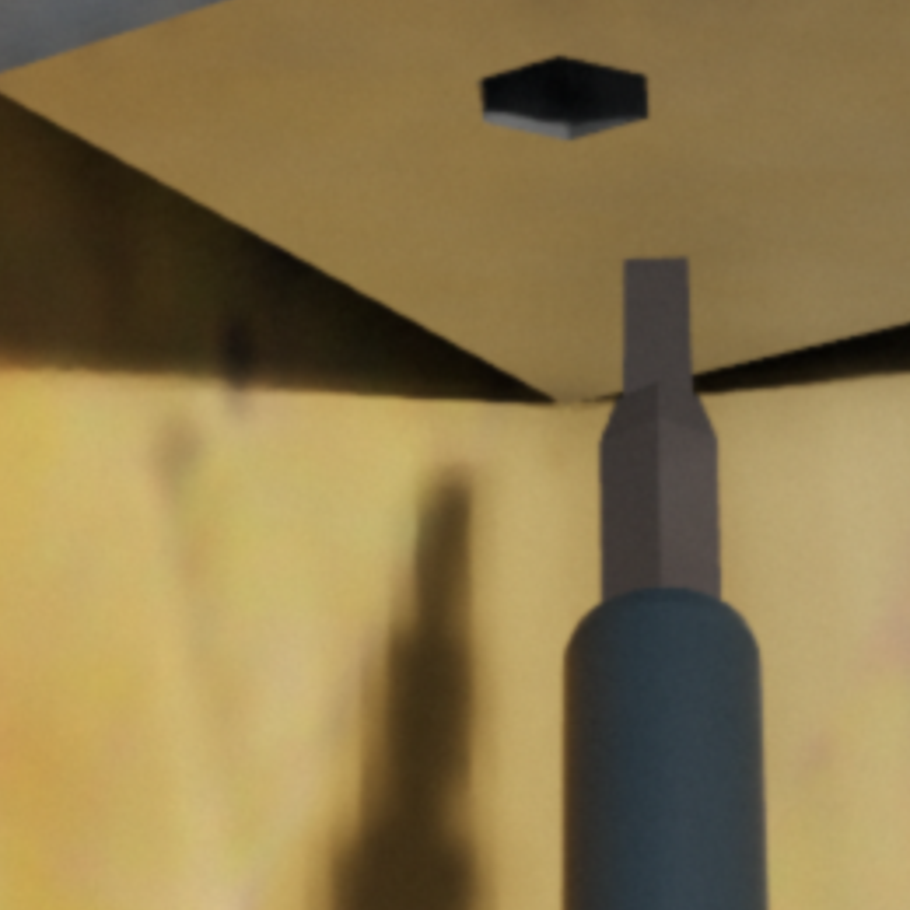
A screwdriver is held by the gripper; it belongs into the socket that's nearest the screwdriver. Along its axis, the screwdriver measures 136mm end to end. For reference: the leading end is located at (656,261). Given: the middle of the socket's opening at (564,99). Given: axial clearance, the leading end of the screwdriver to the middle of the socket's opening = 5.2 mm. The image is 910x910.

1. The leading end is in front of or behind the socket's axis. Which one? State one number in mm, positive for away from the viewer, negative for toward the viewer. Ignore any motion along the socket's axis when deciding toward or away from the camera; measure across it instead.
3

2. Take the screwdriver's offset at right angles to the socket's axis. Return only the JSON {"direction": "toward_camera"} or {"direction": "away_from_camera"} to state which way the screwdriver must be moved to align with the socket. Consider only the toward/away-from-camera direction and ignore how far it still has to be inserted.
{"direction": "toward_camera"}

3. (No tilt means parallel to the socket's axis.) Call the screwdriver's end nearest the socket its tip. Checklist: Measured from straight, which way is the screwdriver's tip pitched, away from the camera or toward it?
The tip is pitched 21° away from the camera.

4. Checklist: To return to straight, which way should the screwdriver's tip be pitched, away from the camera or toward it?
The tip should be pitched 21° toward the camera.
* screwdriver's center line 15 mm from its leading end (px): (660,585)
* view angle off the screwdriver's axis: 48 degrees
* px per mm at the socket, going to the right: 26.9
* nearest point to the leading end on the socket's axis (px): (566,236)
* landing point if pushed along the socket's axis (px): (653,127)
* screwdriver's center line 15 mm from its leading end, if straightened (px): (663,654)
